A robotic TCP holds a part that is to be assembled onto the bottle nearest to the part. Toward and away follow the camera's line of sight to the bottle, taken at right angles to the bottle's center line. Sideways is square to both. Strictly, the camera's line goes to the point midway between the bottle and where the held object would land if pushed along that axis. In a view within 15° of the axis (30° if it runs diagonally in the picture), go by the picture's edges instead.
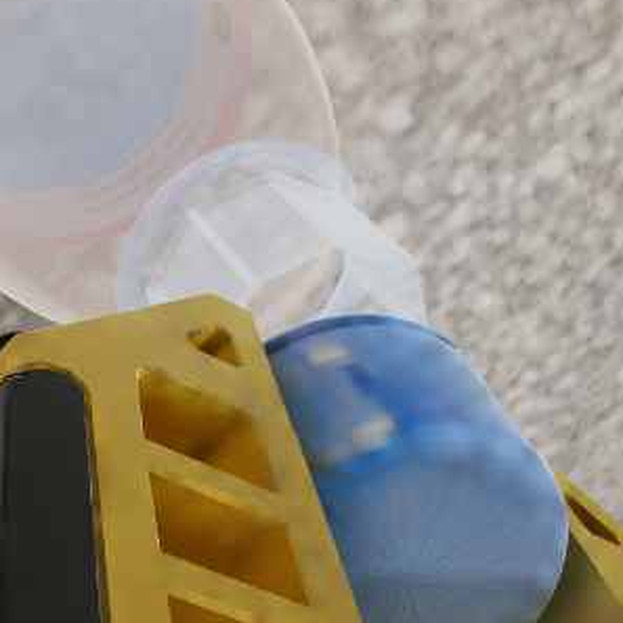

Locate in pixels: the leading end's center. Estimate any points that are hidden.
(335, 452)
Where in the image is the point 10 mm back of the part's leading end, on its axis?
(369, 516)
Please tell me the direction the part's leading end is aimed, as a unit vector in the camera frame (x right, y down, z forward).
[-0.19, -0.41, 0.89]
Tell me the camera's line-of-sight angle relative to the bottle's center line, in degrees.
45
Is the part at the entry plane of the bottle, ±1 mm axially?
no
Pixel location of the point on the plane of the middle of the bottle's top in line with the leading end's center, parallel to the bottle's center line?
(299, 408)
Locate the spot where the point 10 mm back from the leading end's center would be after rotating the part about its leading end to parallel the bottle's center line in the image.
(388, 518)
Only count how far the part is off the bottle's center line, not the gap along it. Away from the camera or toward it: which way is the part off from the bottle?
away
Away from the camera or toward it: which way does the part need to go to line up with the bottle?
toward
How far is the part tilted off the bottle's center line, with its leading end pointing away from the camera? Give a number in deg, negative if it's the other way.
10
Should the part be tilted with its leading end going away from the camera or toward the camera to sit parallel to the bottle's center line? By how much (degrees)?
10° toward
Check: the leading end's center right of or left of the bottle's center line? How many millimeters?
6 mm left
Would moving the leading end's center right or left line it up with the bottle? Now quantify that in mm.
6 mm right
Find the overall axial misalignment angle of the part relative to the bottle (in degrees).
12
